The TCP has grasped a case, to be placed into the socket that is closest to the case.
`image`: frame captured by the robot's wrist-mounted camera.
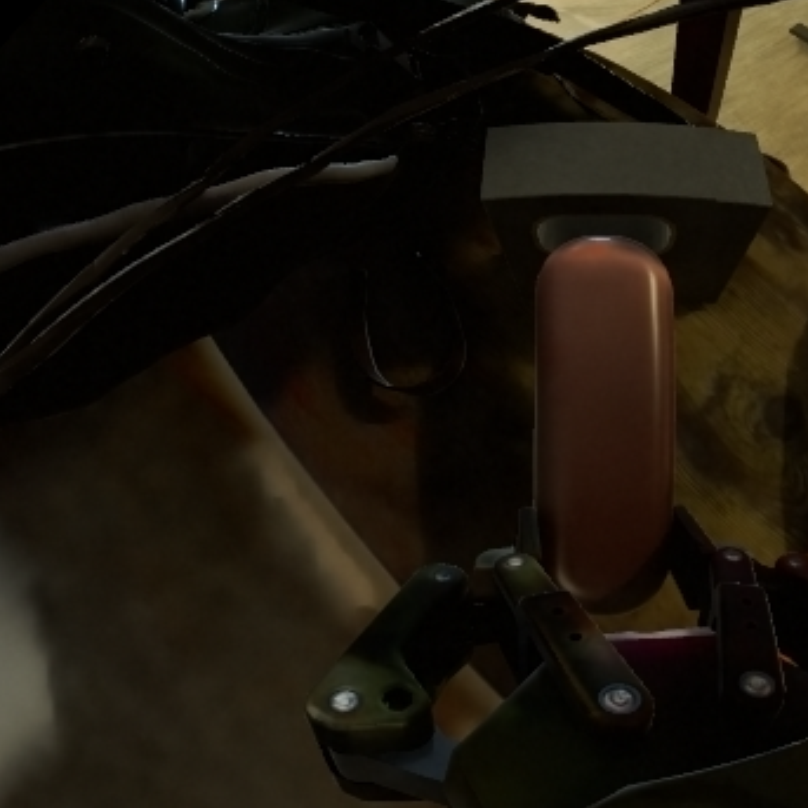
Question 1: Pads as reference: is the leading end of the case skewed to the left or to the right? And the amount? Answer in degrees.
1° right
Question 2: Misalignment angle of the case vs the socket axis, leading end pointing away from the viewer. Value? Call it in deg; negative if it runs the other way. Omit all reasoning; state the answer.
-6
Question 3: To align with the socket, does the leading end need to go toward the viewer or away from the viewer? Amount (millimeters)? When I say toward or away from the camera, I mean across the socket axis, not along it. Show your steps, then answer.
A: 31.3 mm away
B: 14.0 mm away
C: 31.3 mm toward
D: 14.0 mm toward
Leading end at (602, 242), socket at (604, 236)
Gap along the axis ≈ 11.0 mm
Pushed straight in, it lands at (602, 218)
Its miss has a component of 17.8 px toward the viewer
Scale that way ≈ 1.27 px/mm
Offset = 17.8 / 1.27 = 14.0 mm
Answer: B
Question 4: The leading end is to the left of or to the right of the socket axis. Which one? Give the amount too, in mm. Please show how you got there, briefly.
Leading end at (602, 242), socket at (604, 236)
Gap along the axis ≈ 11.0 mm
Pushed straight in, it lands at (602, 218)
Its miss has a component of 1.2 px to the left
Scale that way ≈ 2.5 px/mm
Offset = 1.2 / 2.5 = 0.5 mm
Answer: 0.5 mm left
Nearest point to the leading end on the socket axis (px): (604, 258)
